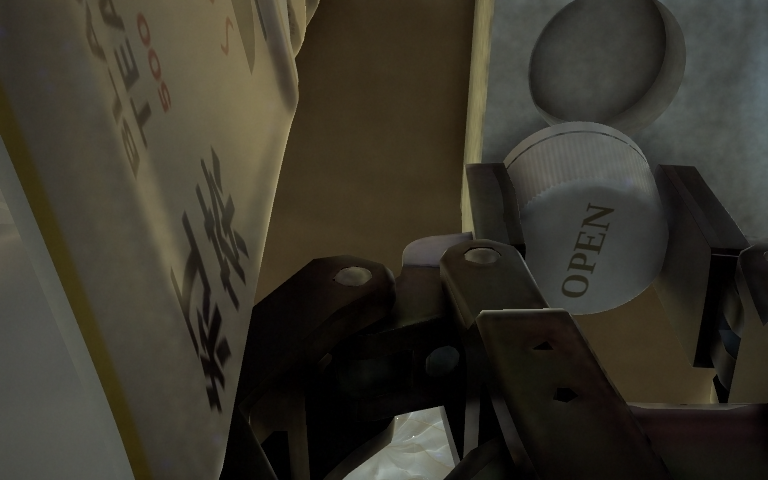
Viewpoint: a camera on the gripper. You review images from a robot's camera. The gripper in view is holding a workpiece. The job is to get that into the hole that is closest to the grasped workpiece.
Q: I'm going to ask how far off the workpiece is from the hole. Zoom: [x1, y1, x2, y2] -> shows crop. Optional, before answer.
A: [298, 0, 768, 470]
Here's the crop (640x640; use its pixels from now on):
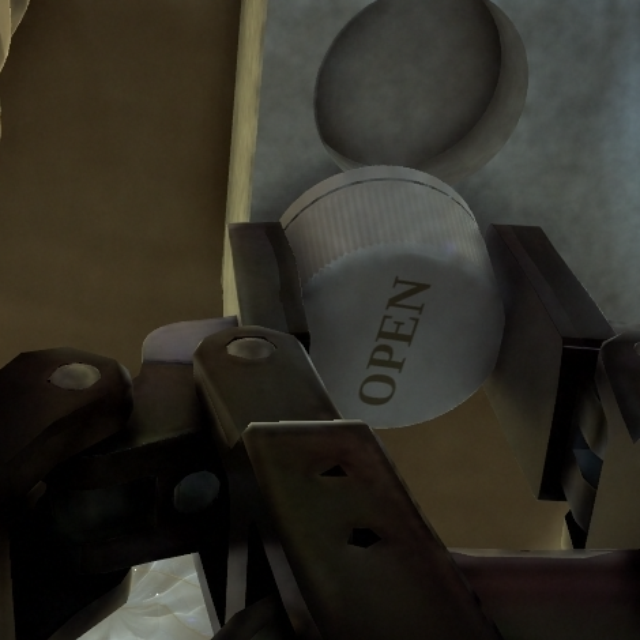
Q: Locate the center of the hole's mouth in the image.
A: [420, 93]
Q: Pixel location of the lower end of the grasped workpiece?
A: [371, 261]
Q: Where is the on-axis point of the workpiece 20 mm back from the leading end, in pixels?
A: [392, 337]
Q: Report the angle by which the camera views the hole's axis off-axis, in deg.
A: 22°
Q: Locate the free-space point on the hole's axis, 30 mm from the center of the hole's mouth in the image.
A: [481, 157]
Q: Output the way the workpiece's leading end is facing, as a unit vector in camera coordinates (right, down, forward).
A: [0.04, -0.55, 0.84]
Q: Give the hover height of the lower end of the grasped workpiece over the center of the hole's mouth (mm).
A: 14 mm
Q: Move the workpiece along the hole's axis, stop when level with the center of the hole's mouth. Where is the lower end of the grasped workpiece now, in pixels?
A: [352, 226]
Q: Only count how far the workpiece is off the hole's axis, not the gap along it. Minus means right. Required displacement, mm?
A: -8 mm
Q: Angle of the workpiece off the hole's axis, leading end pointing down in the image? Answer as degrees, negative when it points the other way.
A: -7
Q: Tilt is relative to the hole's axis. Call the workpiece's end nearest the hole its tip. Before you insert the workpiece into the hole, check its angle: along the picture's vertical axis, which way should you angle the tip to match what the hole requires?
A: Down
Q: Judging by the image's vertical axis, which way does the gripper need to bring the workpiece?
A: Up
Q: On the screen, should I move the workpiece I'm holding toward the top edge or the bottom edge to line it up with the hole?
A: top
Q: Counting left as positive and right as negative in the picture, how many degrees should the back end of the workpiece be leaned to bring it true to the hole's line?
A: -4°
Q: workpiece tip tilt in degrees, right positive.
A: 4
